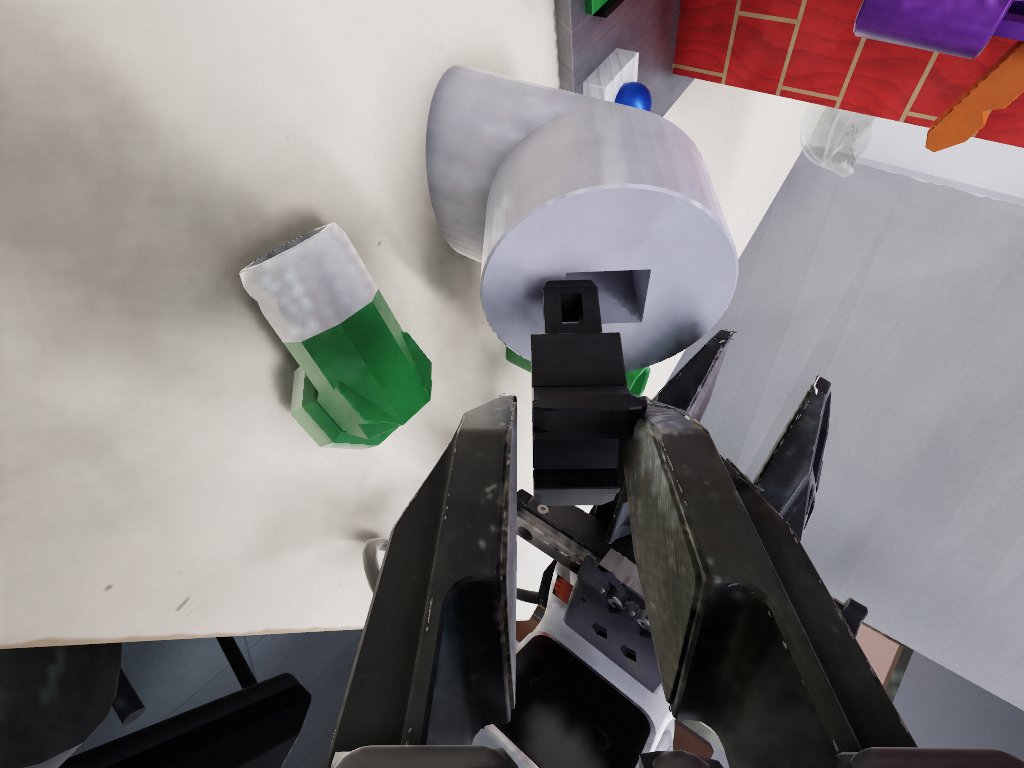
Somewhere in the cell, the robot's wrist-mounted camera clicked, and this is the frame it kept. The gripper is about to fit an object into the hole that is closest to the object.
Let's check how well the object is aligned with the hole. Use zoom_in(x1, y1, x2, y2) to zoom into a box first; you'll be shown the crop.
zoom_in(420, 160, 790, 530)
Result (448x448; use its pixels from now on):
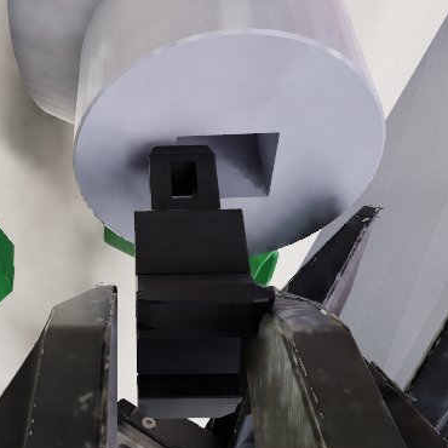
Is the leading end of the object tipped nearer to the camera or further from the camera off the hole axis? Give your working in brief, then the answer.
Leading end at (179, 159)
30 mm back along its center line: (189, 294)
If it were straight, that would be at (187, 285)
The difference has a component of 9.5 px further from the camera
At about 3.51 px/mm, that's 9.5 / 3.51 = 2.7 mm
Its tail end leans asin(2.7 / 30) = 5° that way, so its leading end points nearer to the camera
Final answer: Nearer
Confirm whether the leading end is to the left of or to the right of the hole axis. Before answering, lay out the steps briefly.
Leading end at (179, 159), hole at (224, 168)
Gap along the axis ≈ 1.7 mm
Pushed straight in, it lands at (179, 153)
Its miss has a component of 43.8 px to the left
Scale that way ≈ 5.17 px/mm
Offset = 43.8 / 5.17 = 8.5 mm
Final answer: Left
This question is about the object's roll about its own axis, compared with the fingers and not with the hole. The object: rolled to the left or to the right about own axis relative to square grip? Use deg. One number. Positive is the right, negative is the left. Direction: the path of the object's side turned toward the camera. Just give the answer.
-1
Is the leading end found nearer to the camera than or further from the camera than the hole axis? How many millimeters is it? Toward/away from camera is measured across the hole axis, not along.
5.3 mm nearer
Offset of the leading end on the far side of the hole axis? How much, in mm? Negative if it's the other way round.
-5.3
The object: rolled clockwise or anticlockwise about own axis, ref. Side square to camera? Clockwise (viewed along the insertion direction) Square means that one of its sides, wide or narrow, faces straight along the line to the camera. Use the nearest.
Clockwise
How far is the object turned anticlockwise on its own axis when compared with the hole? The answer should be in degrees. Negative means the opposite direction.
-2
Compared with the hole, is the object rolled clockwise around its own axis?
Yes
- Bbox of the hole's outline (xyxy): [175, 132, 279, 199]
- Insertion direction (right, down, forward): [0.02, -0.80, 0.60]
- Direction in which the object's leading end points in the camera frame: [0.00, -0.85, 0.53]
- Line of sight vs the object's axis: 48°
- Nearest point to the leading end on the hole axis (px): (225, 174)
